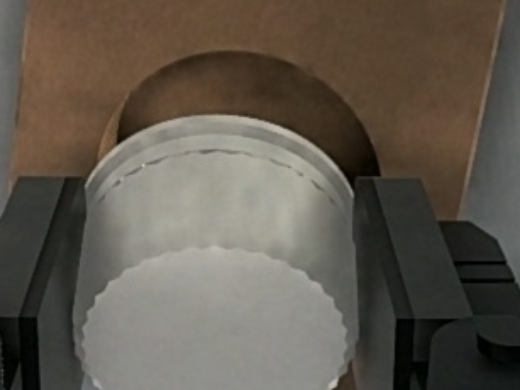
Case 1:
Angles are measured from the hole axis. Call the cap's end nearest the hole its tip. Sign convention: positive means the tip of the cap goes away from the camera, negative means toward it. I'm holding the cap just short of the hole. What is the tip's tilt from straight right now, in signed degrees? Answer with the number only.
-14
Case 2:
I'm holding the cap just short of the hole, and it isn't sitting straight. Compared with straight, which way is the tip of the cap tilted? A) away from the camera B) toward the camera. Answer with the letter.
B
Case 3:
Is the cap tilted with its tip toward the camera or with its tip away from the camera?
It's tilted 14° with its tip toward the camera.
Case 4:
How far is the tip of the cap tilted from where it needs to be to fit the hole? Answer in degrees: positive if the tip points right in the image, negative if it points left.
-13°
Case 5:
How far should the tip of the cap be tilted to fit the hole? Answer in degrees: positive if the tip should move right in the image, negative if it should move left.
+13°
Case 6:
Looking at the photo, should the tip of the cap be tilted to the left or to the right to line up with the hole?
To the right.
